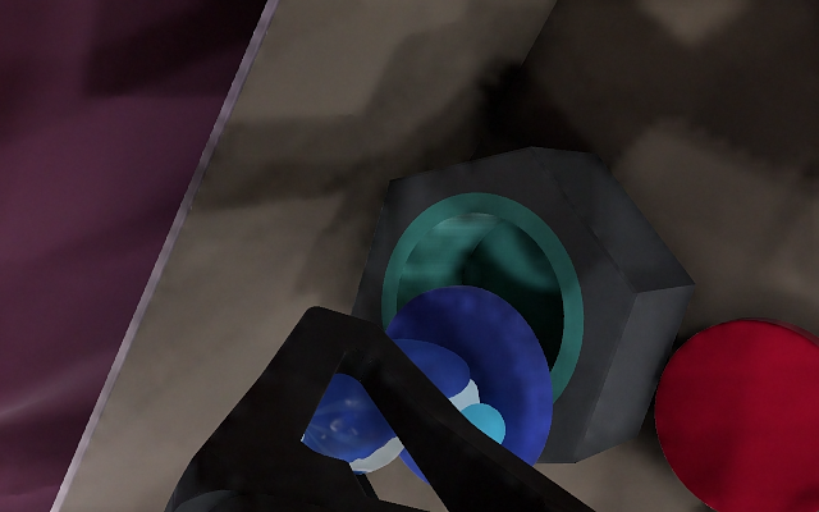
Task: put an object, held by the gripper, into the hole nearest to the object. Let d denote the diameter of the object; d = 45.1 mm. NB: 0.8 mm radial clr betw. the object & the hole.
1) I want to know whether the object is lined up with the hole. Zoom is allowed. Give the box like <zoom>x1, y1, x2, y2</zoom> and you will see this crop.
<zoom>280, 72, 720, 512</zoom>
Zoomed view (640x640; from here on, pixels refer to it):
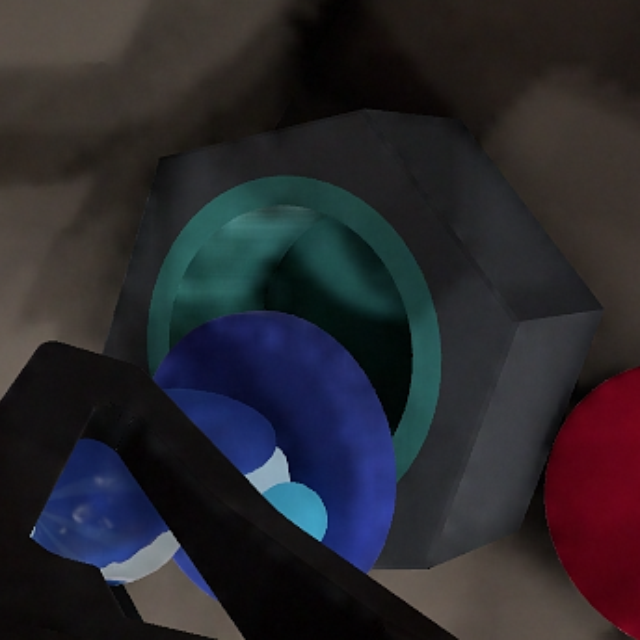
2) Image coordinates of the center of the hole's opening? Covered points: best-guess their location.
(283, 350)
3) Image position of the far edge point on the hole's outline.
(171, 375)
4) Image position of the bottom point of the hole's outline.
(312, 495)
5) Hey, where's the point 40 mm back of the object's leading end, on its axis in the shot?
(78, 505)
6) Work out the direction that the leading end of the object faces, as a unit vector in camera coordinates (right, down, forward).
[0.67, -0.05, 0.74]
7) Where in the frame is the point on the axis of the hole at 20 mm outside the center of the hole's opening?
(209, 361)
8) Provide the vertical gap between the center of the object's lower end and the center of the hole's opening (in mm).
13.8 mm
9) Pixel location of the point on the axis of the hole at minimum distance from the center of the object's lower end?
(233, 357)
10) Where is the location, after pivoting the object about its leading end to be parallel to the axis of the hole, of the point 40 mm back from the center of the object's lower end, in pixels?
(98, 503)
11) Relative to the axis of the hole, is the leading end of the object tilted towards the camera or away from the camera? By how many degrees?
Towards, 5°
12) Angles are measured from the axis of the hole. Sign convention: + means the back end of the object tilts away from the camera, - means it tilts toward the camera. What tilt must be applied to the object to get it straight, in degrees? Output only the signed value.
-5
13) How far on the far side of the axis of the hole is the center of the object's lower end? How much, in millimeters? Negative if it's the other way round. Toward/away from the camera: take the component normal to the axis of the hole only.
-3.5
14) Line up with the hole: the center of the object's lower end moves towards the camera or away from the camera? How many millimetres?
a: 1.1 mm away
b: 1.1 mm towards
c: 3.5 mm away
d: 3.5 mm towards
c
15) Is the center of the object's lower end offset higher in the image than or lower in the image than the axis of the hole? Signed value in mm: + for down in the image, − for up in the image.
16.2
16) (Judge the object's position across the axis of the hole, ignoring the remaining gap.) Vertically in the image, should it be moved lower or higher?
Higher
